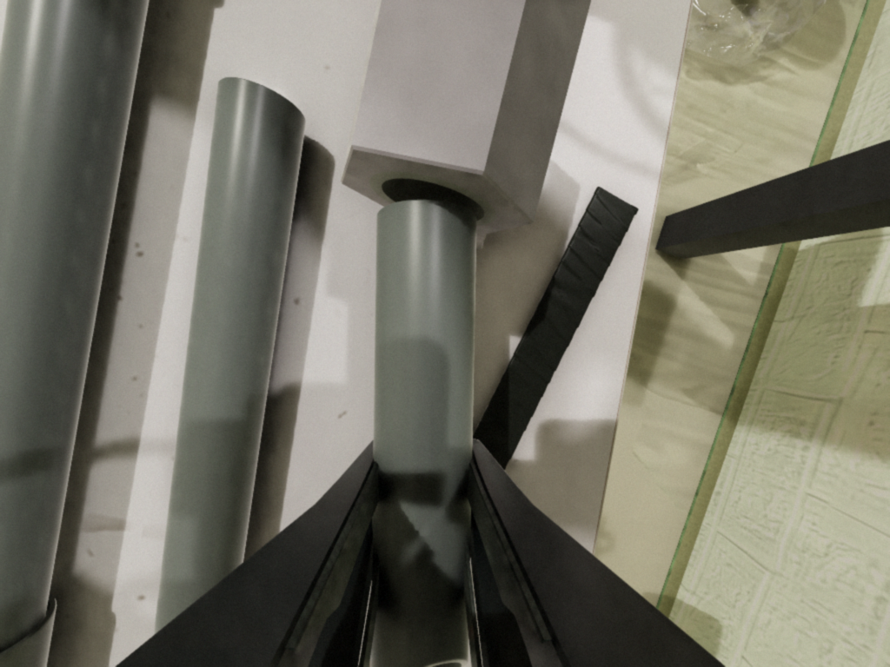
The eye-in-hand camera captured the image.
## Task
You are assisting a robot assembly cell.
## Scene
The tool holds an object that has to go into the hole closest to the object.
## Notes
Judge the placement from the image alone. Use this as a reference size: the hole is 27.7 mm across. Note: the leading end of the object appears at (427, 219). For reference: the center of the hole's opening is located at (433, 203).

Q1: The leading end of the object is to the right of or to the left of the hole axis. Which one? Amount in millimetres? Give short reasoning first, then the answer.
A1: Leading end at (427, 219), hole at (433, 203)
Gap along the axis ≈ 4.5 mm
Pushed straight in, it lands at (431, 202)
Its miss has a component of 2.5 px to the left
Scale that way ≈ 3.8 px/mm
Offset = 2.5 / 3.8 = 0.7 mm
Answer: 0.7 mm left

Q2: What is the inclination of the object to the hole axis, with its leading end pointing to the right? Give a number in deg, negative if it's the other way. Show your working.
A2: Leading end at (427, 219)
50 mm back along its center line: (423, 405)
If it were straight, that would be at (386, 397)
The difference has a component of 37.8 px to the right
At about 3.64 px/mm, that's 37.8 / 3.64 = 10.4 mm
Its back end leans asin(10.4 / 50) = 12° that way, so its leading end points to the left
Answer: -12

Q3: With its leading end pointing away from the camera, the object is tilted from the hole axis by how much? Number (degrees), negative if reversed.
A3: 6

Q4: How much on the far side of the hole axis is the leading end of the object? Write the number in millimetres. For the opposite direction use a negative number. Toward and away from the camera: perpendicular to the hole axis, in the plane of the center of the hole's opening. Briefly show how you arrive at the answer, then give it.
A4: Leading end at (427, 219), hole at (433, 203)
Gap along the axis ≈ 4.5 mm
Pushed straight in, it lands at (431, 202)
Its miss has a component of 0.3 px further from the camera
Scale that way ≈ 1.16 px/mm
Offset = 0.3 / 1.16 = 0.3 mm
Answer: 0.3

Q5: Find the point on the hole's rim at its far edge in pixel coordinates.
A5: (430, 216)

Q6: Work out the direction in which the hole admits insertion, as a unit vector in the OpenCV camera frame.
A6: [0.24, -0.97, -0.09]
